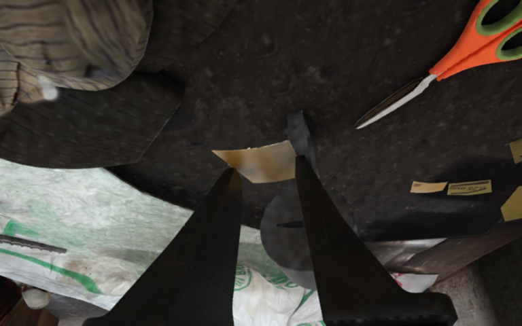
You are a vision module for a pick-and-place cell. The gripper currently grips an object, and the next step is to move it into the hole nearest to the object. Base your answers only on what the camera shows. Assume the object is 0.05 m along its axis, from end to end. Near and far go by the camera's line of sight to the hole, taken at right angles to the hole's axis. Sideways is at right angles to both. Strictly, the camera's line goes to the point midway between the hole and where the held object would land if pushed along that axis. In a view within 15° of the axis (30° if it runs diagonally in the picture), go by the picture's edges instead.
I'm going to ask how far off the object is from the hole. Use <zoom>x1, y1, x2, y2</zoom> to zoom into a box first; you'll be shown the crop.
<zoom>150, 30, 400, 280</zoom>
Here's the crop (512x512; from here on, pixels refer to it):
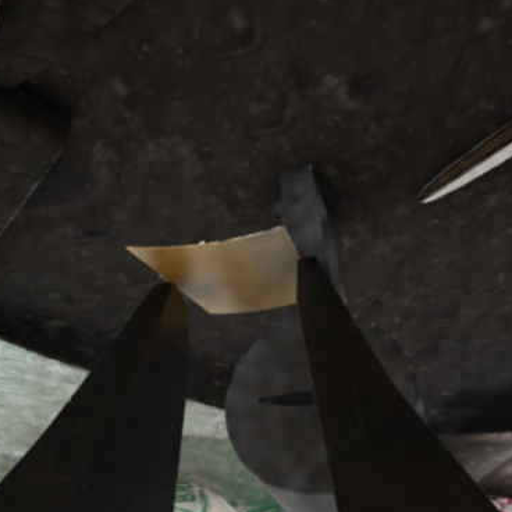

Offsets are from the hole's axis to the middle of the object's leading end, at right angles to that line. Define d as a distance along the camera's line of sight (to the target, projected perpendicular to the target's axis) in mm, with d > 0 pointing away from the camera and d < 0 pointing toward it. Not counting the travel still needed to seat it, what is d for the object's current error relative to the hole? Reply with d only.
17

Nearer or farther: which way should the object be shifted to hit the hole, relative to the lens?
Nearer

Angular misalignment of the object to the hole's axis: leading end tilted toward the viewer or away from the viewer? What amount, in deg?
Away, 16°

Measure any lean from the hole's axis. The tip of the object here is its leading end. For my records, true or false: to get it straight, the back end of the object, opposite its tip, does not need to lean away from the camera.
False
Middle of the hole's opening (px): (316, 396)
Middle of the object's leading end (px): (264, 307)
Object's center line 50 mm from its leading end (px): (189, 238)
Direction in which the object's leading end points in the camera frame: [0.32, 0.29, 0.90]
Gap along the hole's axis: 2.1 cm
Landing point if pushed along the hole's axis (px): (287, 348)
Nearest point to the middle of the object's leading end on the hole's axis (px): (295, 358)
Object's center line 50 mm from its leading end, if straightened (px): (189, 169)
